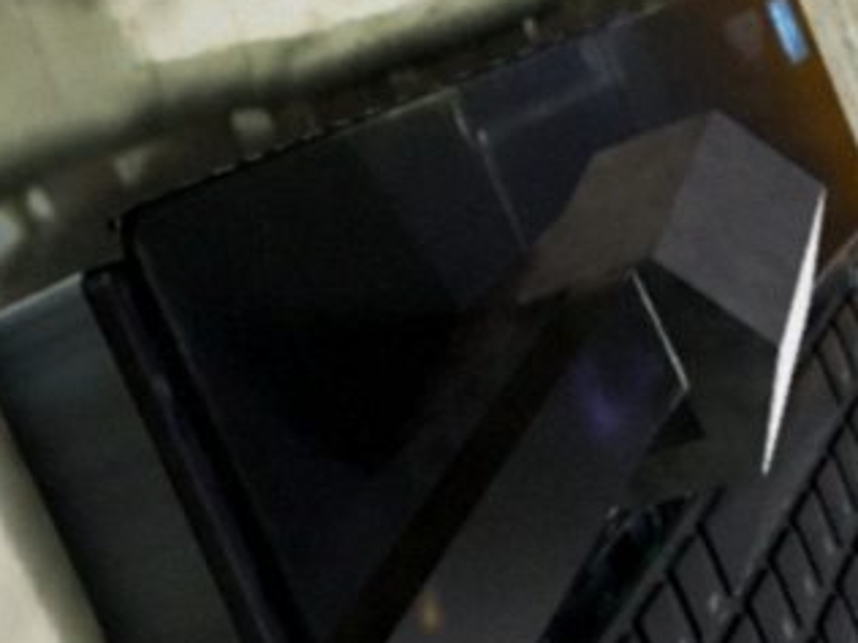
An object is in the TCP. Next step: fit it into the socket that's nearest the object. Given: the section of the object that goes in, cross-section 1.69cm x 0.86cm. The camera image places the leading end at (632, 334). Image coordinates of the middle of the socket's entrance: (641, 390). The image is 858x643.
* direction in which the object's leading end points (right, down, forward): [0.42, -0.58, 0.70]
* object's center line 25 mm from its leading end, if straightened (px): (586, 449)

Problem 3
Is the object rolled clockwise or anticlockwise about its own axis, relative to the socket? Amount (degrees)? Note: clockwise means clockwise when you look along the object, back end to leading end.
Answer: 1° clockwise
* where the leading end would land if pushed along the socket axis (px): (645, 304)
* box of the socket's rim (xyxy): [572, 316, 708, 460]
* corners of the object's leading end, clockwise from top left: (571, 282), (632, 267), (693, 386), (633, 397)
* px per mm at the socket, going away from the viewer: 6.8

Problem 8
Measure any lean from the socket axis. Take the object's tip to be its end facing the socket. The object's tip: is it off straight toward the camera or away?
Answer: Toward, by 9°.

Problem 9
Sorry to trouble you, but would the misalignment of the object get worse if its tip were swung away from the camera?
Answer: No

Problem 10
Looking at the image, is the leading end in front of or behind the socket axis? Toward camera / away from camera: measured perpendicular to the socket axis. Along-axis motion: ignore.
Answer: in front
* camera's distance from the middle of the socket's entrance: 23.3 cm
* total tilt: 11°
